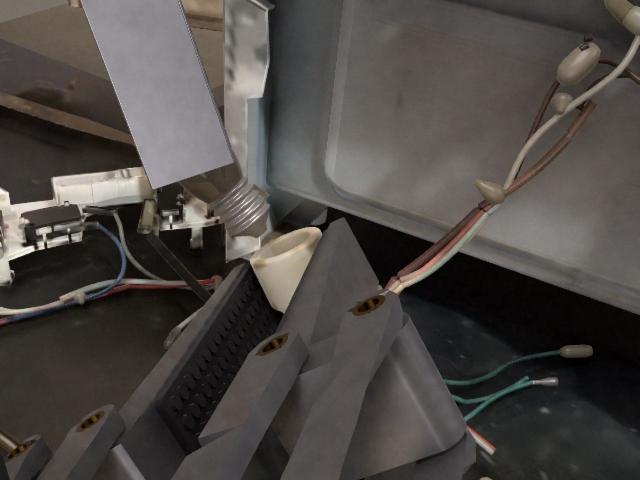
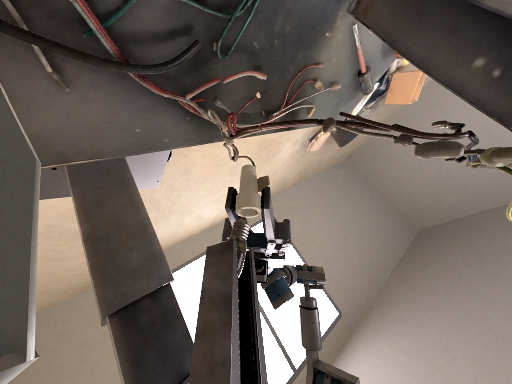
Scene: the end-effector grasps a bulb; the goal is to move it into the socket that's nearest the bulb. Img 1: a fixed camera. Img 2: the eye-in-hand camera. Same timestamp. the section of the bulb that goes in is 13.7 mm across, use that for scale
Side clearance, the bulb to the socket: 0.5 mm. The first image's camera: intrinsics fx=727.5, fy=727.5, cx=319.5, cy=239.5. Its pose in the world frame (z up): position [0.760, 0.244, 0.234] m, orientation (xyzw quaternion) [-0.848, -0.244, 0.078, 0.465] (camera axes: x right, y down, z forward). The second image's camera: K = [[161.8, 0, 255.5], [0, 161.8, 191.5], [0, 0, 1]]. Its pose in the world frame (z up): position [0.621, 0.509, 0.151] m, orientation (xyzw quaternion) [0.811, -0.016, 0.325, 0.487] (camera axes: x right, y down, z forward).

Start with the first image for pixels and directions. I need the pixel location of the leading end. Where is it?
x=261, y=234
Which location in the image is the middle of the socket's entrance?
x=284, y=244
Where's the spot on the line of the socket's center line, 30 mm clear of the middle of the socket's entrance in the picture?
x=238, y=146
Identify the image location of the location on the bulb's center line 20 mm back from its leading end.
x=215, y=177
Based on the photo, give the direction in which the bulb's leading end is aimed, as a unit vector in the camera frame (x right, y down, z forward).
[0.61, 0.76, 0.22]
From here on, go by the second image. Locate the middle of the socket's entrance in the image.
x=248, y=212
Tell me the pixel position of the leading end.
x=243, y=219
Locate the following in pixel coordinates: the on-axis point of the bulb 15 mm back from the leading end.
x=238, y=237
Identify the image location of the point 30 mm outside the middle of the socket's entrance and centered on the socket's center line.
x=248, y=250
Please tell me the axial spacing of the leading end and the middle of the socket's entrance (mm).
5.1 mm
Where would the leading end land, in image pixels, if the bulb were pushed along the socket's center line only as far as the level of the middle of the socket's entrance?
x=243, y=213
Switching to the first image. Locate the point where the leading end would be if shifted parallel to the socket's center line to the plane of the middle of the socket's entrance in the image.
x=269, y=250
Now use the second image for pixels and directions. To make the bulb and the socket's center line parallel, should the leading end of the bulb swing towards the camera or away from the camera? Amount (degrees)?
Away, 4.0°
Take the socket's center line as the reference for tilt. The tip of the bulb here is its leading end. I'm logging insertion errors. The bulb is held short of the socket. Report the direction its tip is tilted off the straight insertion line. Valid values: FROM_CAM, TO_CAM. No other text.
TO_CAM
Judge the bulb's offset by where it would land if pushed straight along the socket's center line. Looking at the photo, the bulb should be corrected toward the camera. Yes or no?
Yes
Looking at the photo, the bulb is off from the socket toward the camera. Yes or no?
No
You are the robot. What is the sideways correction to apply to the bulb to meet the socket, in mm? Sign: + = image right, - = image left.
+4.2 mm
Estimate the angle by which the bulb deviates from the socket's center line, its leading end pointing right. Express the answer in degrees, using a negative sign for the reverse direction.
13.3
